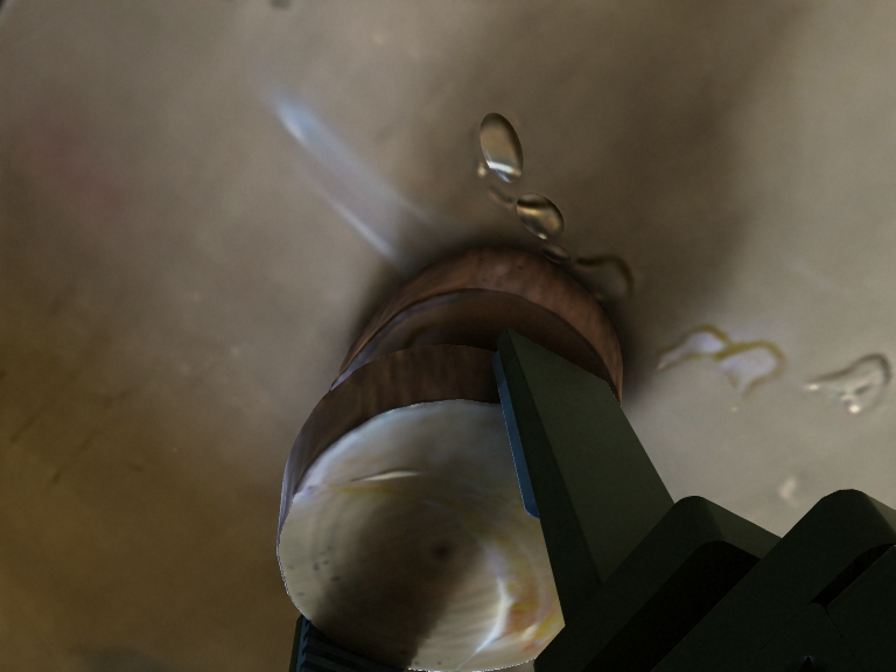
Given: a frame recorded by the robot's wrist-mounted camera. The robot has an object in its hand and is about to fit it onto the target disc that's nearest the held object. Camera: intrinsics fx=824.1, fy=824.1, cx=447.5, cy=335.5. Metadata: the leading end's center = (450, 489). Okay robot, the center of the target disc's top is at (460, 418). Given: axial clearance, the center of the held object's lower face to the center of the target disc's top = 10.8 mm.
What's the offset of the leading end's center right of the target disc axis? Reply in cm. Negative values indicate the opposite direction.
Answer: 0.32

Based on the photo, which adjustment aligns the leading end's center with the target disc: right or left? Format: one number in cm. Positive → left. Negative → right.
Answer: 0.32

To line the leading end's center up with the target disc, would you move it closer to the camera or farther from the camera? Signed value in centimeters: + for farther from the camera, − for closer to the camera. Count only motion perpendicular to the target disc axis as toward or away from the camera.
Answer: -1.05

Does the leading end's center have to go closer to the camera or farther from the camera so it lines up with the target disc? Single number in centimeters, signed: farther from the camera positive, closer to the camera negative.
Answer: -1.05

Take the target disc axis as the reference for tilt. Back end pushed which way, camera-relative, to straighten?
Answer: Away from the camera.

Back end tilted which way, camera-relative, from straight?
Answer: Toward the camera.

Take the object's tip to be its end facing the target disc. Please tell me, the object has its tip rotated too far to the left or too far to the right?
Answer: Too far to the left.
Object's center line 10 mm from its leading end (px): (452, 521)
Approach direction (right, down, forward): [0.23, -0.51, 0.83]
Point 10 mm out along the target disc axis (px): (449, 447)
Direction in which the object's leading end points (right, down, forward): [-0.04, -0.50, 0.86]
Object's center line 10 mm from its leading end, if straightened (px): (439, 521)
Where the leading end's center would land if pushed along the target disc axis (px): (461, 457)
